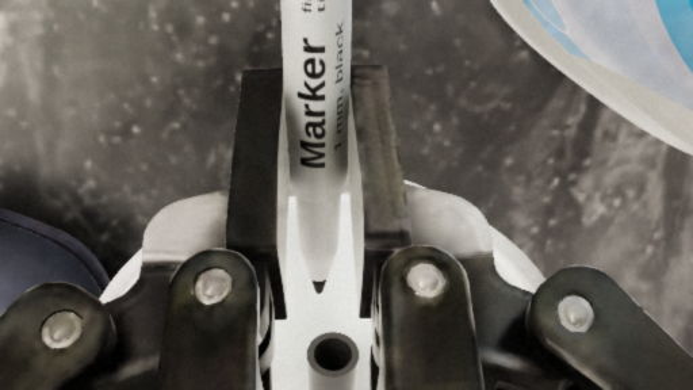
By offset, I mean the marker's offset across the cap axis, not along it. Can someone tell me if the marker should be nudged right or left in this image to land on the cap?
It should be nudged right.
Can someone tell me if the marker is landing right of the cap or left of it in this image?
It's landing left of it.
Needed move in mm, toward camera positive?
-2.1 mm
